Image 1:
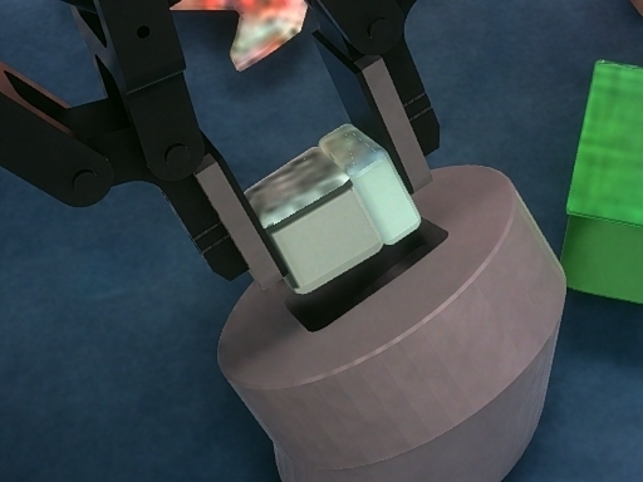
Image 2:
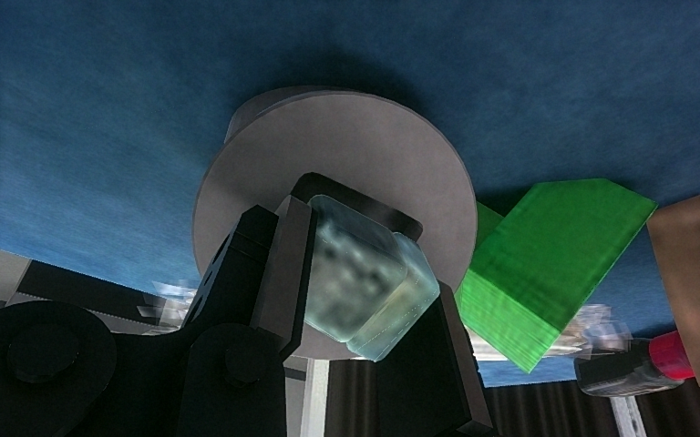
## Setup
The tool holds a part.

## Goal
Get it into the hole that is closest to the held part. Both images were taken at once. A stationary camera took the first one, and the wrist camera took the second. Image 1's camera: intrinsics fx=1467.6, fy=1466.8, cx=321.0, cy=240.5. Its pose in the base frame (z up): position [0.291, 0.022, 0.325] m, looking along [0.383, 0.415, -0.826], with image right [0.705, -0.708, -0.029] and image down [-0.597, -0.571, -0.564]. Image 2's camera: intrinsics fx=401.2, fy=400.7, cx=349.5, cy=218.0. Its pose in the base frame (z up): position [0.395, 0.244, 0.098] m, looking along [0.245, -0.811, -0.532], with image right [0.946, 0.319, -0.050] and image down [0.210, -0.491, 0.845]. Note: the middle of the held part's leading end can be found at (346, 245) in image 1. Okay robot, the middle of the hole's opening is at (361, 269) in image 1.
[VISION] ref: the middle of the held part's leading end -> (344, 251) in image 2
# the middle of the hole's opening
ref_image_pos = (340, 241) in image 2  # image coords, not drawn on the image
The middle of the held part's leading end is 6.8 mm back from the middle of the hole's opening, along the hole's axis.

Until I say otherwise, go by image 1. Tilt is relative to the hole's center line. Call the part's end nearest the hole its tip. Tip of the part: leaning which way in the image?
Left

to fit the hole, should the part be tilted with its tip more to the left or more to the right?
right

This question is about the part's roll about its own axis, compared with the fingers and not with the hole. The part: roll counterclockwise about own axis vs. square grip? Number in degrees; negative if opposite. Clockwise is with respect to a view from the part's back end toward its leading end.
-1

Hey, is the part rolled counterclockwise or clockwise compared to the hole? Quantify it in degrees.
Clockwise, 4°

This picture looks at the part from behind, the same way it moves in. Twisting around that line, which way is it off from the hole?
Clockwise.

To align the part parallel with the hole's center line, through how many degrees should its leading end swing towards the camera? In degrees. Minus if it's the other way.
5

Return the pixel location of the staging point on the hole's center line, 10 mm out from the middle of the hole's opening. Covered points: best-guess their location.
(338, 235)

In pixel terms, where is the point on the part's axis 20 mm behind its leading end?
(307, 175)

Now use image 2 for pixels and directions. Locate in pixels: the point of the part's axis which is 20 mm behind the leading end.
(354, 296)

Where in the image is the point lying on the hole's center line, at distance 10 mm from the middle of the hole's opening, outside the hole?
(344, 255)

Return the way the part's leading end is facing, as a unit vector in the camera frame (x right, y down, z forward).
[-0.12, -0.41, 0.90]

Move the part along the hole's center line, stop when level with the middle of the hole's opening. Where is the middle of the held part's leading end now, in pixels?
(341, 241)

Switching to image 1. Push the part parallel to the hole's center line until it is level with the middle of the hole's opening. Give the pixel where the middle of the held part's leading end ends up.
(362, 268)

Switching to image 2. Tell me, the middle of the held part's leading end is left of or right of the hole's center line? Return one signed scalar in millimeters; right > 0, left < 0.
0.2

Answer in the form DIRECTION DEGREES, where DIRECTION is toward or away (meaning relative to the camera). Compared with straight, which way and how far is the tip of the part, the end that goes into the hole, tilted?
toward 6

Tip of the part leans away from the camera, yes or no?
No
